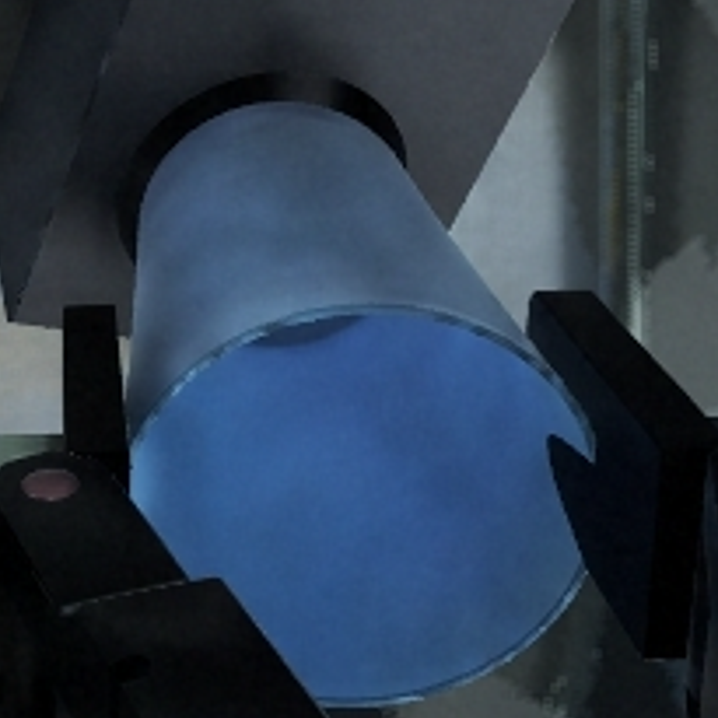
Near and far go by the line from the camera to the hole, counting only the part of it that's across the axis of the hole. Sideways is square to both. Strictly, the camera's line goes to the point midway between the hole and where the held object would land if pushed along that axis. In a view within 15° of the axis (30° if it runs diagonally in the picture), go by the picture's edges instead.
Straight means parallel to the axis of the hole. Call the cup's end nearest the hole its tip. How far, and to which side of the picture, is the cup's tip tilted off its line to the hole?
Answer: 4° to the right
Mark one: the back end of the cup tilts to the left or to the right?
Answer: left
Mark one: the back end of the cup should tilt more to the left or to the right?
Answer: right
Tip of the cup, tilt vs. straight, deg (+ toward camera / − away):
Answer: -15°
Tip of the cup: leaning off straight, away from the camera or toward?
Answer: Away
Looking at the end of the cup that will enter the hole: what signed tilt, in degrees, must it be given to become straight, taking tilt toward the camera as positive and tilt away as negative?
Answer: 15°
